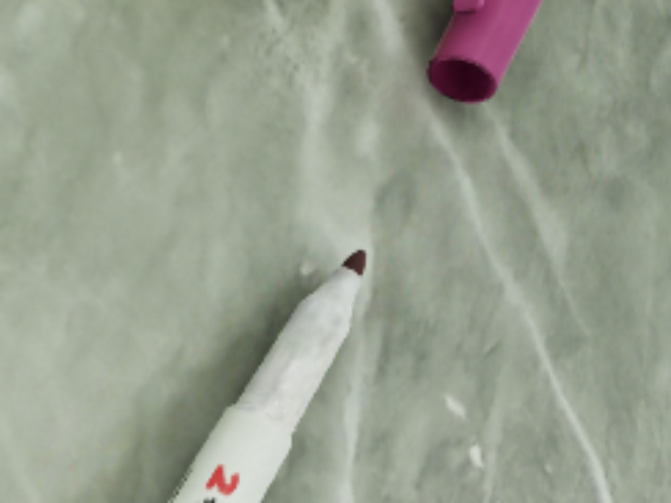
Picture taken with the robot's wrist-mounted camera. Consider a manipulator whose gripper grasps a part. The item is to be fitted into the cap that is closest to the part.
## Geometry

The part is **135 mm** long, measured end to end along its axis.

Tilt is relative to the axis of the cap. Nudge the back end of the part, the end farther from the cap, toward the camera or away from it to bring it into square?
Away from it

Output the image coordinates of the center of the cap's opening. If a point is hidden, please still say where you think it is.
(461, 80)

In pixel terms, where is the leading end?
(362, 251)

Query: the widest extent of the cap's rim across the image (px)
63 px

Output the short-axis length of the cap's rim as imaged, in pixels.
38 px

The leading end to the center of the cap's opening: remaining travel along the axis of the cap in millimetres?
33 mm

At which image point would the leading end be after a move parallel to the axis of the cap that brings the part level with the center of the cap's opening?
(450, 75)

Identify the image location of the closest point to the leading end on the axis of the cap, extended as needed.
(373, 256)
